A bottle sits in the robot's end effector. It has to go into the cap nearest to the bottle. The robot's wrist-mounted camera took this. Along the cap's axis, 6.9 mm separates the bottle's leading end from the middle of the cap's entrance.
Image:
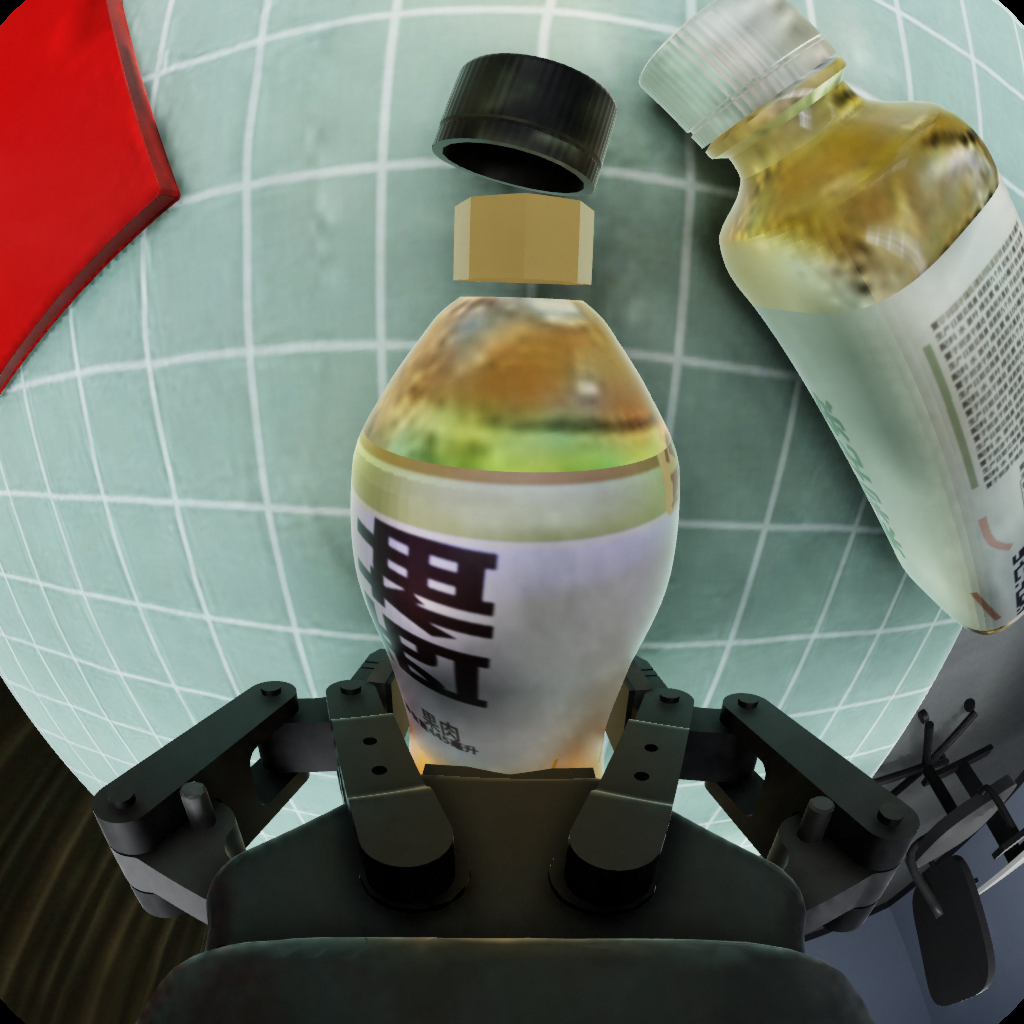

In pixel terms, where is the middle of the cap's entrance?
(513, 168)

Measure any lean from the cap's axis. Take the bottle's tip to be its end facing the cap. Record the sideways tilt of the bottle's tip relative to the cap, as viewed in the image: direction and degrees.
Left, 14°

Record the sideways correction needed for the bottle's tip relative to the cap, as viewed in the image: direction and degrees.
Right, 14°

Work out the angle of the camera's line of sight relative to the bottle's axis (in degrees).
79°

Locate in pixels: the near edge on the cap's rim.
(517, 149)

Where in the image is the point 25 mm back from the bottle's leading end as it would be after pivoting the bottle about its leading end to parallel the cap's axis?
(488, 331)

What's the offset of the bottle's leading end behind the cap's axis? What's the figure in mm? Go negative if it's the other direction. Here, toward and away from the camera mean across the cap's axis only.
-0.4

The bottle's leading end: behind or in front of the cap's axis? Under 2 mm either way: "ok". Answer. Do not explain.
ok

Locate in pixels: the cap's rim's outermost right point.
(583, 189)

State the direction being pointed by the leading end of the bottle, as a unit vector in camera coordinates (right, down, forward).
[0.03, -0.90, -0.43]

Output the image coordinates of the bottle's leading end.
(524, 206)

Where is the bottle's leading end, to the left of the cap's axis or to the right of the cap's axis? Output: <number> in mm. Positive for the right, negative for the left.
4.1

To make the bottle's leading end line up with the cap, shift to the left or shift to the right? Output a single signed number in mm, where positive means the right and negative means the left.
-4.1
